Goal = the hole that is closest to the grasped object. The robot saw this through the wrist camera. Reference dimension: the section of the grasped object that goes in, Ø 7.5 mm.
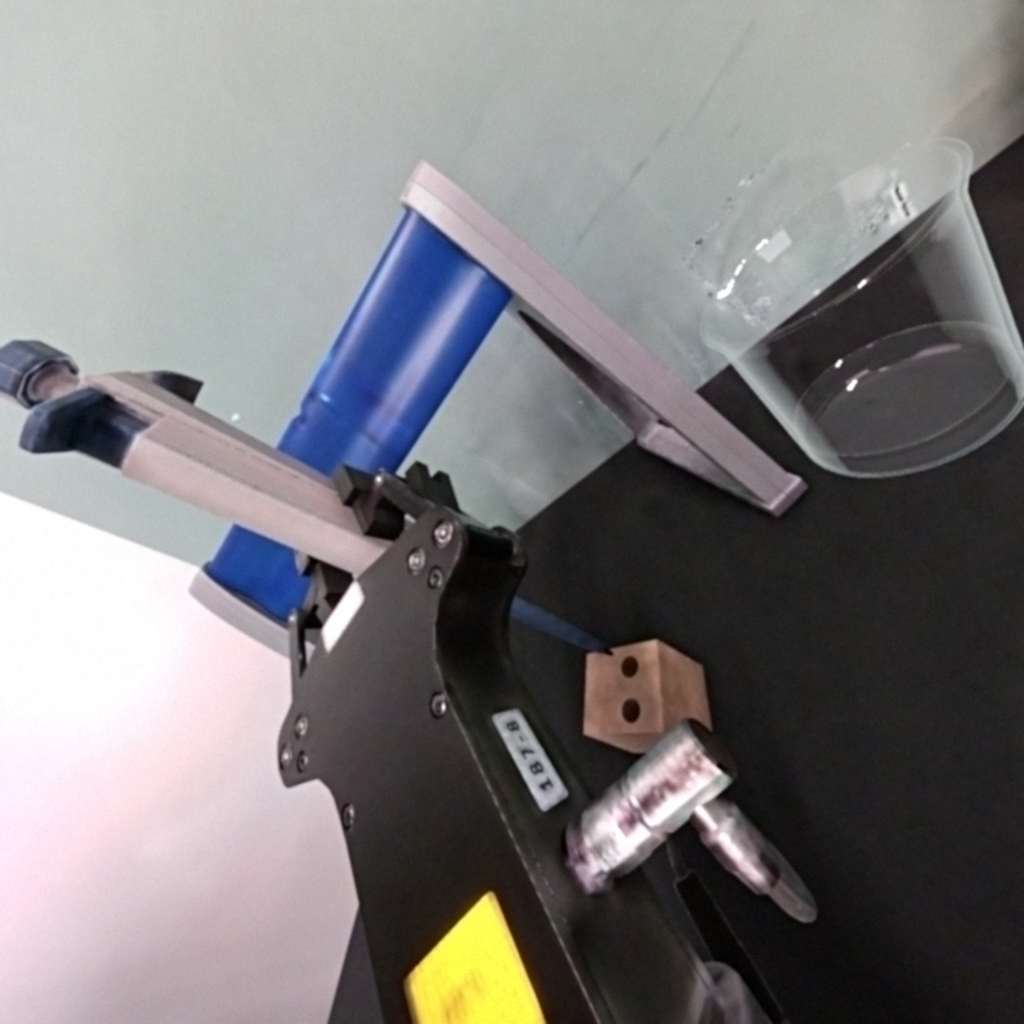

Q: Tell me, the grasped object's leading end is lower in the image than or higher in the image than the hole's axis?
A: higher

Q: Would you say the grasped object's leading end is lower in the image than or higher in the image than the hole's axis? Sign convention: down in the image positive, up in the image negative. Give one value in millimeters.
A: -1.8

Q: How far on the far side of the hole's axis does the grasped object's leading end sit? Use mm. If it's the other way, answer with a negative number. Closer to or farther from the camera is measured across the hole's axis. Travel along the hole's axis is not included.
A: -4.0

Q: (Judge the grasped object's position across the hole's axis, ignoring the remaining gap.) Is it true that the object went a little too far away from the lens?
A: No

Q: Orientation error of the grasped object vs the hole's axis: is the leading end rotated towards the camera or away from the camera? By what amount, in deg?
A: away, 1°

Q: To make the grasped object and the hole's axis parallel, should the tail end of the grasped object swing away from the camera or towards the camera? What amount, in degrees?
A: away, 1°

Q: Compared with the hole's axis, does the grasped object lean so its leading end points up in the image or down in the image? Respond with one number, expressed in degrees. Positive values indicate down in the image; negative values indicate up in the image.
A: -1
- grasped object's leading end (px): (611, 653)
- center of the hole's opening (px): (629, 666)
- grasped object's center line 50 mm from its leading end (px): (544, 620)
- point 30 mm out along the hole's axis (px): (593, 648)
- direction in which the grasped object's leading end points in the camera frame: [0.78, 0.48, 0.40]
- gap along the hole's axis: 20.5 mm
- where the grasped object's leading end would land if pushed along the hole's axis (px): (635, 666)
